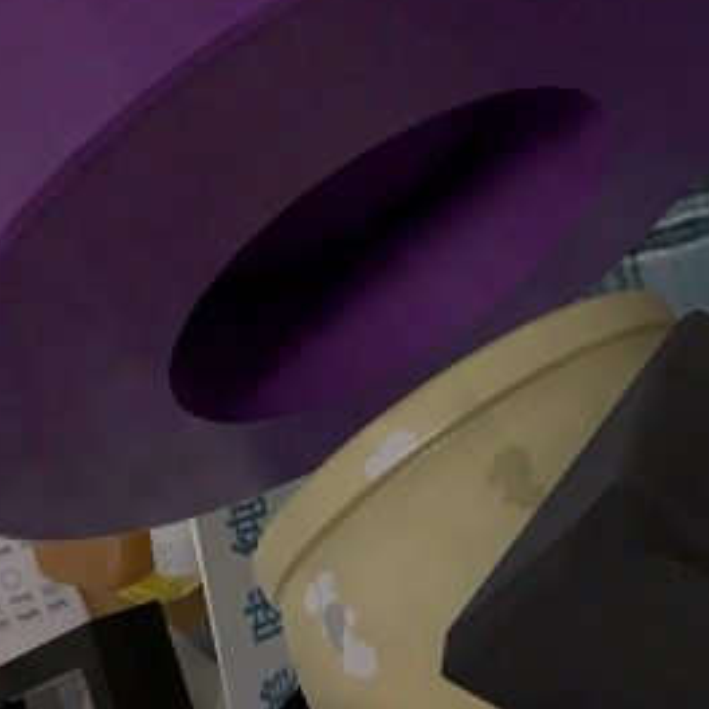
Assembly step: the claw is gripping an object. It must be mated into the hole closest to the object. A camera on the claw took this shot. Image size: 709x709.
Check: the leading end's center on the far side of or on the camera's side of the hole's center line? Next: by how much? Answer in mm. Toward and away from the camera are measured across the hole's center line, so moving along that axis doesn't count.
Far side, 0.7 mm
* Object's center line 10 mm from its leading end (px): (503, 495)
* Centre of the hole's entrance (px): (405, 271)
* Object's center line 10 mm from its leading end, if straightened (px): (503, 495)
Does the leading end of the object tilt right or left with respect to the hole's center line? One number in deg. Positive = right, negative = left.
0
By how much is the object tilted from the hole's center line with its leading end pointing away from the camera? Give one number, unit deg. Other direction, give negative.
0
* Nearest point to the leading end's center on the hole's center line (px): (502, 412)
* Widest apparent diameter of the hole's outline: 517 px
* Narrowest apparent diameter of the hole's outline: 201 px
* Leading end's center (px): (465, 439)
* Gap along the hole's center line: 27.1 mm
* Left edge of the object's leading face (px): (263, 578)
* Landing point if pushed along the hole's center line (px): (370, 296)
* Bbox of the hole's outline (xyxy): [170, 86, 613, 422]
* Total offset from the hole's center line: 6.8 mm
